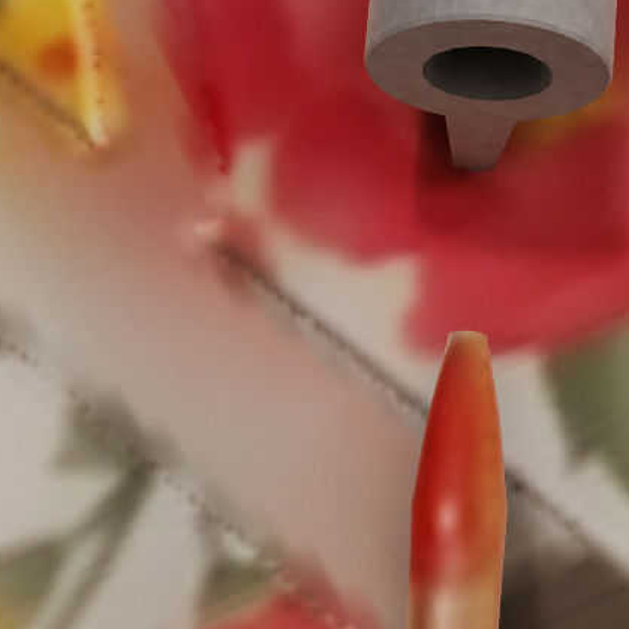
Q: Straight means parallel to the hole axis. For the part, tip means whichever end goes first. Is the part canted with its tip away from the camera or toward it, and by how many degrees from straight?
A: Tip away from the camera, 2°
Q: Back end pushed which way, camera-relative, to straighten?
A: Away from the camera.
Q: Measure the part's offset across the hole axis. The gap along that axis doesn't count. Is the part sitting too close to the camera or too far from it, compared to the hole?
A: Too close
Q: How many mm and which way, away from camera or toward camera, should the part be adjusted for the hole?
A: 3 mm away from the camera.
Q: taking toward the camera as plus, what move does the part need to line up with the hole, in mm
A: -3 mm
